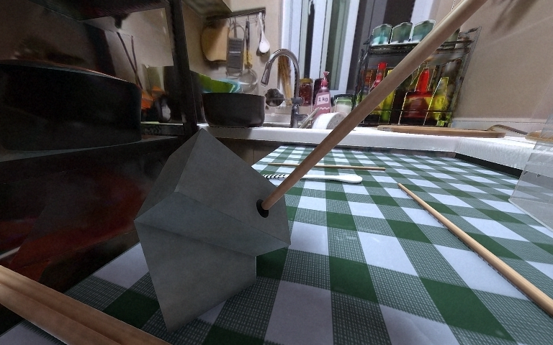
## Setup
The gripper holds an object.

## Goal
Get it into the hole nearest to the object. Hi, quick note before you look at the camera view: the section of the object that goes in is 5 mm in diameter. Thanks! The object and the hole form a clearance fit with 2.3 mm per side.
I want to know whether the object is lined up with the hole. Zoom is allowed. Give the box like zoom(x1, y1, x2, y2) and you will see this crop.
zoom(220, 160, 320, 260)
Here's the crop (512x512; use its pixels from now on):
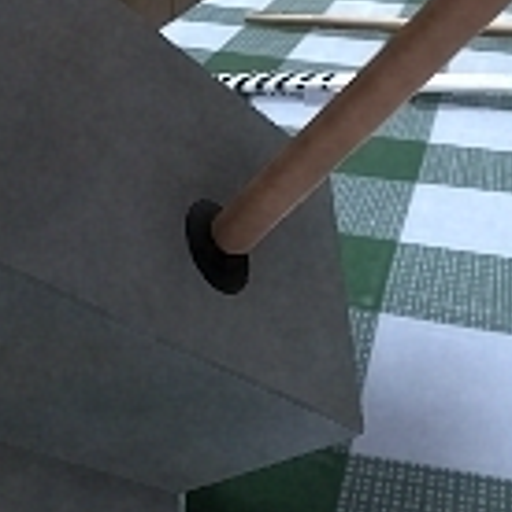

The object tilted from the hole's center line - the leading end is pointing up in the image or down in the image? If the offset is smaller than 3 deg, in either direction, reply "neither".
Down

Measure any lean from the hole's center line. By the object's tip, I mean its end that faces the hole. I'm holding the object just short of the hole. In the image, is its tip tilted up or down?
Down

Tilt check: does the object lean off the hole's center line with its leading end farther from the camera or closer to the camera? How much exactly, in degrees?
Closer, 7 deg

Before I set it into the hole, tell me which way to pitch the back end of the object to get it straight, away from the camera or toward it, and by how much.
Toward the camera by 7°

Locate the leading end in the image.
(223, 242)

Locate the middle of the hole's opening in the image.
(218, 245)

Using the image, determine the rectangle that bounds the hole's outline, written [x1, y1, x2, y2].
[185, 199, 249, 294]

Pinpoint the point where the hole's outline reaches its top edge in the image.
(198, 199)

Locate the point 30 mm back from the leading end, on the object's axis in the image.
(451, 19)

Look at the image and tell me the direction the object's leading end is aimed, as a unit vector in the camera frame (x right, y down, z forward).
[-0.68, 0.70, 0.22]

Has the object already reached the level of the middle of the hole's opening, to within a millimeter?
Yes

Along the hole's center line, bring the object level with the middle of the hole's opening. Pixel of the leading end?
(216, 245)

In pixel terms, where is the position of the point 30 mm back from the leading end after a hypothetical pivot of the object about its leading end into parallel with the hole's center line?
(510, 109)

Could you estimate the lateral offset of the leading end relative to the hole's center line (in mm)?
0.2 mm
